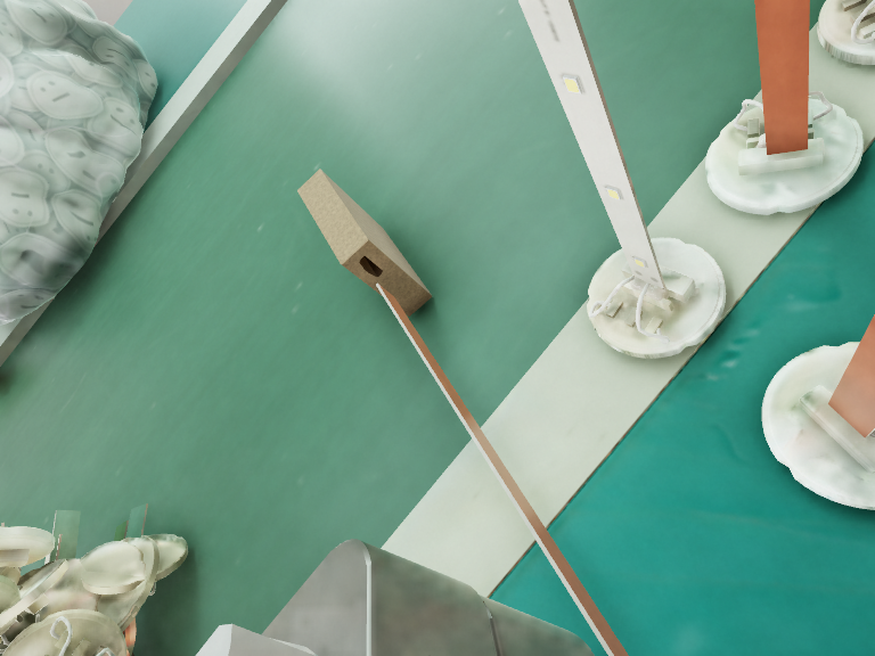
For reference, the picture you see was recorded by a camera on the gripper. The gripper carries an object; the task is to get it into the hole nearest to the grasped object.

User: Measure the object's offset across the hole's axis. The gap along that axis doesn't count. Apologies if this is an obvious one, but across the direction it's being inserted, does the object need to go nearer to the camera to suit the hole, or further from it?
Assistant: further
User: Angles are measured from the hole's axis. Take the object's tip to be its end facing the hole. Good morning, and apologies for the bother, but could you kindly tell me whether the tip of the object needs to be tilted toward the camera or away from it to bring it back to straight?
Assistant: Toward
